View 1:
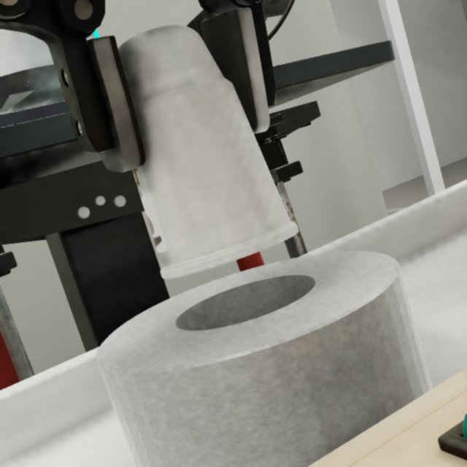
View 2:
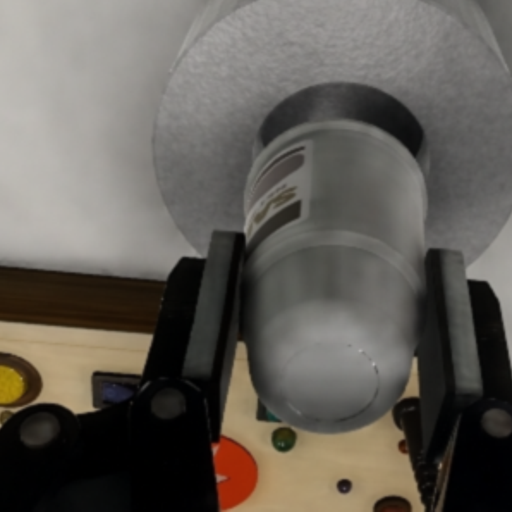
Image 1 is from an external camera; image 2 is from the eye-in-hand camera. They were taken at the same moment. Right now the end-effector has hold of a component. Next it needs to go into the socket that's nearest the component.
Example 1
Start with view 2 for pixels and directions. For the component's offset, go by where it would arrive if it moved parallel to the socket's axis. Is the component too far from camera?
Yes

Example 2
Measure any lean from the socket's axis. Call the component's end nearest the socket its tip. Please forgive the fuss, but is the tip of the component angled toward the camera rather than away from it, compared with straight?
No

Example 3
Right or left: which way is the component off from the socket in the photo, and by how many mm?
Left, 1 mm

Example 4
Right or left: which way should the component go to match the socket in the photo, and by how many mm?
Right, 1 mm

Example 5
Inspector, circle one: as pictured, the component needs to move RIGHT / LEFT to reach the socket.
Right
